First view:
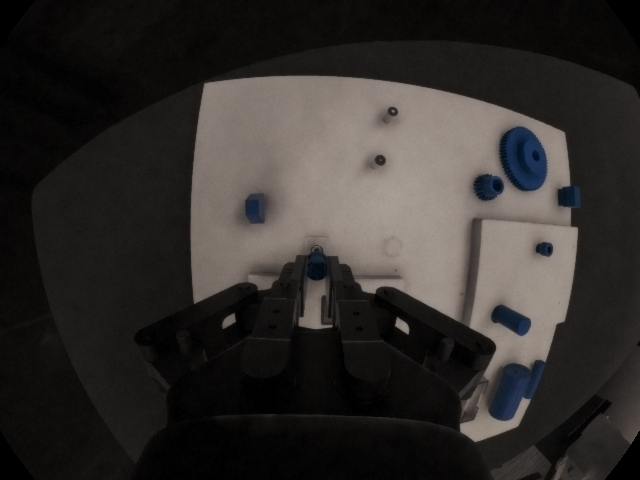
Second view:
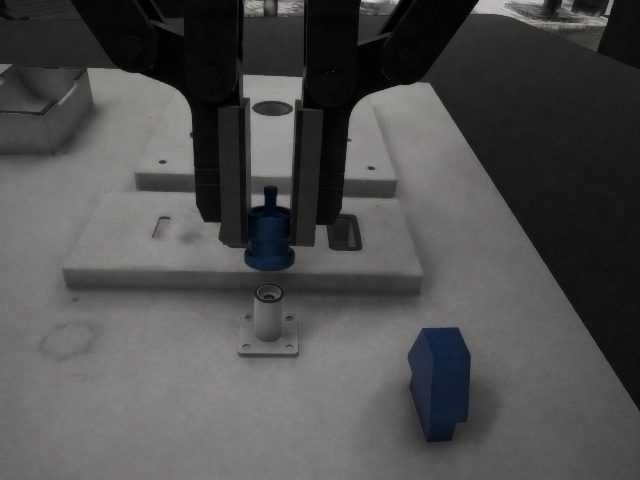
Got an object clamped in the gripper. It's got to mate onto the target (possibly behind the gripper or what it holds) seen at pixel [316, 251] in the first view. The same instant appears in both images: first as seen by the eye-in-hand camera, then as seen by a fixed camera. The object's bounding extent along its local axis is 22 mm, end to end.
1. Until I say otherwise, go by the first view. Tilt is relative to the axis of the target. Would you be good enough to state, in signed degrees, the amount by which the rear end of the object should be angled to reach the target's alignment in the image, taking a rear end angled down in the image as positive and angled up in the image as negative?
-14°
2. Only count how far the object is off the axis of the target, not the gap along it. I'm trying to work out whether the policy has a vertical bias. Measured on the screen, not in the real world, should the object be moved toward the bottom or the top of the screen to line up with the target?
Top
